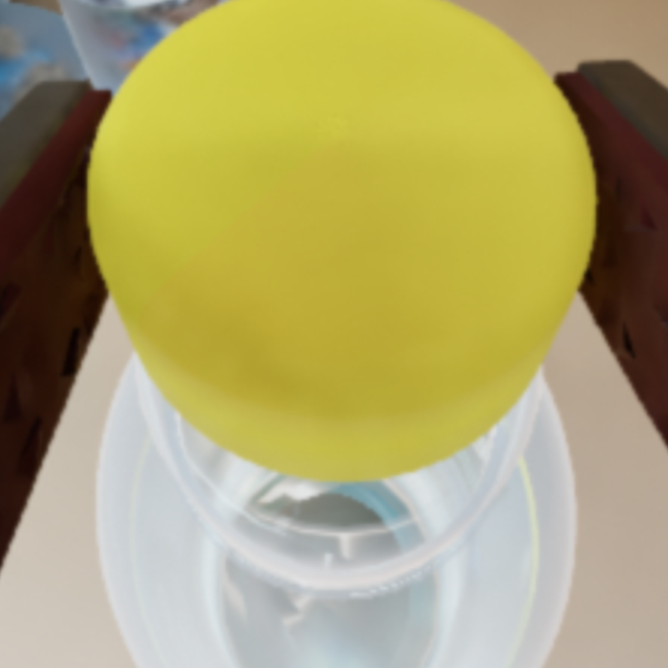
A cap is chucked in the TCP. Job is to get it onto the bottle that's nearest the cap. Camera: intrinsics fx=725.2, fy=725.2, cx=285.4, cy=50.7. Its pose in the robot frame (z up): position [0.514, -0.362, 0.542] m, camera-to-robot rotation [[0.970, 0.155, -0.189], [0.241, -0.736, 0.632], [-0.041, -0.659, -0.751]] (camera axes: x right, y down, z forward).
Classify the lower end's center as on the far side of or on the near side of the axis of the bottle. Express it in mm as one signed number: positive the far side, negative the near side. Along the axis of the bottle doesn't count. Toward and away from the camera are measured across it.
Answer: +6

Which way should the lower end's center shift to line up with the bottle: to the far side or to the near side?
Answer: Near side

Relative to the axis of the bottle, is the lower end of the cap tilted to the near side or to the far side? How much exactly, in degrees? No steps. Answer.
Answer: Near side, 2 deg

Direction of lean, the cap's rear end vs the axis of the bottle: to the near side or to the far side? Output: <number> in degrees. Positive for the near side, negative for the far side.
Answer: -2

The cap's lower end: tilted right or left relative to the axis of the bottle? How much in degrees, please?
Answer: 0 deg

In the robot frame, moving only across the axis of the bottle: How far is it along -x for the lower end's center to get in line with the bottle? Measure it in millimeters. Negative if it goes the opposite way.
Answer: -1

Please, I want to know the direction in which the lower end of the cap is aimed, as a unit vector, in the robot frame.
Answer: [0.01, -0.03, -1.00]
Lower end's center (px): (334, 242)
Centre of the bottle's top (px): (334, 321)
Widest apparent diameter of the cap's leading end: 436 px
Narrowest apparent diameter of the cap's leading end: 401 px
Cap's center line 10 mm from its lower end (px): (335, 184)
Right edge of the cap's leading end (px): (553, 251)
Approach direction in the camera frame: [0.04, 0.66, 0.75]
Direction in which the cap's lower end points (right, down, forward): [0.04, 0.68, 0.73]
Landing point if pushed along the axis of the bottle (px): (334, 256)
